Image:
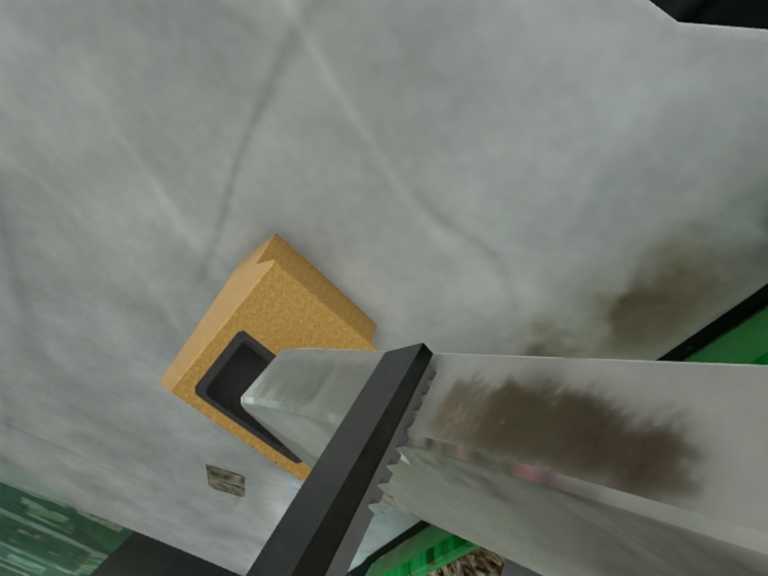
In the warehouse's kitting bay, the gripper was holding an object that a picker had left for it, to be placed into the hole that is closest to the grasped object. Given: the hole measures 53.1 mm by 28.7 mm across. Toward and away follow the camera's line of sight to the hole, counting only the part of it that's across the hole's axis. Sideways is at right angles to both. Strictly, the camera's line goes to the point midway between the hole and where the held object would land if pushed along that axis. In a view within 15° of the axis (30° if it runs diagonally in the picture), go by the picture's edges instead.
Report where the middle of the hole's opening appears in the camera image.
[270, 399]
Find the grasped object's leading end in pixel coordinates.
[298, 412]
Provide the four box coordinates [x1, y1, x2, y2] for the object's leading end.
[239, 353, 350, 470]
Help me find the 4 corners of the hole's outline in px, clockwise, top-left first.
[245, 338], [331, 404], [295, 457], [202, 392]
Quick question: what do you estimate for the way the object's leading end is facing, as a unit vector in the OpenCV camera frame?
[-0.55, 0.08, 0.83]
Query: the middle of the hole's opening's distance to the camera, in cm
24.6 cm
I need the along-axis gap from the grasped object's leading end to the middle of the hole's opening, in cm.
3.5
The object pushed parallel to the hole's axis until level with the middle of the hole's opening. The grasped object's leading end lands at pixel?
[270, 399]
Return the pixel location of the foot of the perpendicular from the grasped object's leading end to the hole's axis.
[298, 412]
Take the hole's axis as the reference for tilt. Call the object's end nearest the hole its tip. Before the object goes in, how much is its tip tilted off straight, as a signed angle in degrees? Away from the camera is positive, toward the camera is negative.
-1.7°
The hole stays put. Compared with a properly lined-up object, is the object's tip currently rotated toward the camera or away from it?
The tip is rotated 1.7° toward the camera.
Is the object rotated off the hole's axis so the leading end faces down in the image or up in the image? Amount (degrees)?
3.8° down
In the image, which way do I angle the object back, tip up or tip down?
Tip up
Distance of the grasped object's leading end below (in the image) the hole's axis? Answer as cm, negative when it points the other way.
0.0
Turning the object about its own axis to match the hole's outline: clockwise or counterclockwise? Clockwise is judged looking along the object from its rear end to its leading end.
Counterclockwise
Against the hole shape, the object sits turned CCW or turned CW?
CW
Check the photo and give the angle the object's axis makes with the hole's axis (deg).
4.1
